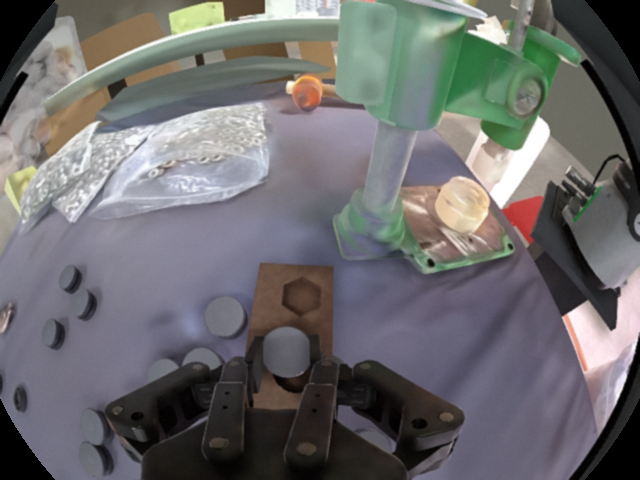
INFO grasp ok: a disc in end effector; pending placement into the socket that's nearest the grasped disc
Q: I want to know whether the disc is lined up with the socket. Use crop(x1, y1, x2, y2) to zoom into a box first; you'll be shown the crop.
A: crop(210, 320, 330, 440)
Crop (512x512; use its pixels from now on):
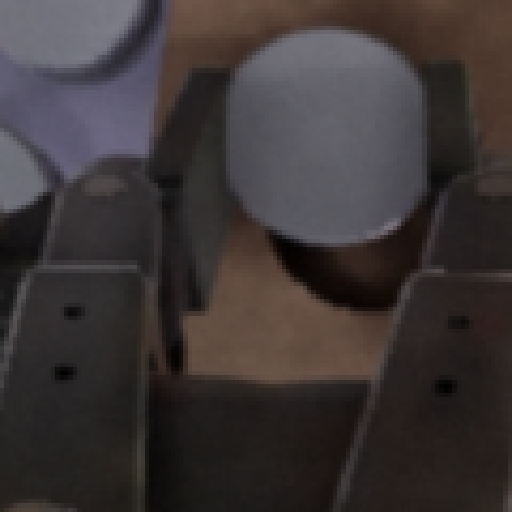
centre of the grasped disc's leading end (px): (335, 145)
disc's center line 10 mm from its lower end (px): (329, 138)
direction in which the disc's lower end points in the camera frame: [-0.02, 0.54, 0.84]

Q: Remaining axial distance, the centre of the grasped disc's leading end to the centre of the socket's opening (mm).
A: Unclear when looking along the axis: roughly 0 to 14 mm. A look from the side would help.
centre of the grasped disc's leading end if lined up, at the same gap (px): (366, 206)
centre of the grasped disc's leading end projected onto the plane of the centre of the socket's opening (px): (338, 149)

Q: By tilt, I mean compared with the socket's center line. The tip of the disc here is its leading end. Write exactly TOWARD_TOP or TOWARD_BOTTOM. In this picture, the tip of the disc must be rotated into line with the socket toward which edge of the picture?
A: TOWARD_BOTTOM

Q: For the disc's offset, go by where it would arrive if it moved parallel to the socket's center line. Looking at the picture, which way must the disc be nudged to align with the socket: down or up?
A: Down

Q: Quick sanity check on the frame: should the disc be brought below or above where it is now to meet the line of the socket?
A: Below
